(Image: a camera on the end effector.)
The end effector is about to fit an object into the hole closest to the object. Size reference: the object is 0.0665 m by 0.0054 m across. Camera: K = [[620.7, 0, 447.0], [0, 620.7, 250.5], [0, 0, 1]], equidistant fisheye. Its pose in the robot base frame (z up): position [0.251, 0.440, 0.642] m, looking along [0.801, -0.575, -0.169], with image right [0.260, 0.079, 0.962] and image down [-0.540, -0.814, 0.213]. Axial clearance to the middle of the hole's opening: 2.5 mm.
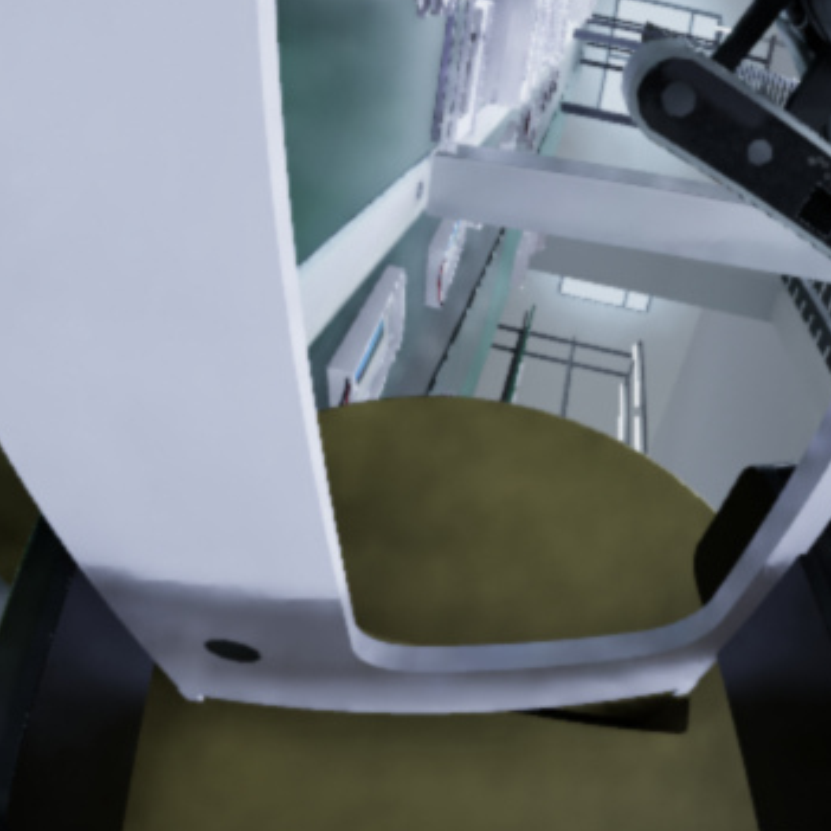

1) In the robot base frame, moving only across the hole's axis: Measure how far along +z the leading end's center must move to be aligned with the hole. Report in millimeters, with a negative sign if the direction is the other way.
1.0
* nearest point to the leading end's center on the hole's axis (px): (456, 672)
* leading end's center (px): (439, 701)
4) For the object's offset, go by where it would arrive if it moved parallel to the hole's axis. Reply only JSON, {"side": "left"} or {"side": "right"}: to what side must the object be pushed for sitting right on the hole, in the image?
{"side": "right"}
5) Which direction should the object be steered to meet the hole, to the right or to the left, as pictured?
It should be steered to the right.
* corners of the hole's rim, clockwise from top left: (236, 585), (690, 693), (687, 734), (218, 621)
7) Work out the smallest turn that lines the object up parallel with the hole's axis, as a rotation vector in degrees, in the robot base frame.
[4, 0, 4]
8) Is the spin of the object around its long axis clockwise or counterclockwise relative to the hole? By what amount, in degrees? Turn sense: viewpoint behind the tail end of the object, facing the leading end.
16 deg counterclockwise
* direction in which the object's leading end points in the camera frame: [-0.03, 0.86, 0.51]
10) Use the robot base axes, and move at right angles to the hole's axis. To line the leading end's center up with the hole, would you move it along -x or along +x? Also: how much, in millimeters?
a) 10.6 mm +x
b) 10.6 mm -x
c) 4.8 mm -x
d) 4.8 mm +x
d
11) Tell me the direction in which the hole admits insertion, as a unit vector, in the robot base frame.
[0.00, -1.00, 0.00]
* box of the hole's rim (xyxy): [218, 585, 690, 734]
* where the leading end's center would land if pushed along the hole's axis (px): (437, 705)
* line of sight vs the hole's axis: 16 deg
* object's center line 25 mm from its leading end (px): (443, 626)
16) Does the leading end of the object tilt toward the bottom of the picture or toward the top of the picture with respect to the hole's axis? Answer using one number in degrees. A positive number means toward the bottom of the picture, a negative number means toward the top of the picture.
5
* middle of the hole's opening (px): (454, 676)
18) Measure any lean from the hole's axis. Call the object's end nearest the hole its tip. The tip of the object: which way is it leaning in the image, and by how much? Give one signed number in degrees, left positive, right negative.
-3°
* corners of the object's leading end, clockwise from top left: (193, 667), (679, 662), (687, 693), (186, 699)
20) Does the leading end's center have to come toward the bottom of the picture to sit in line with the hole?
no
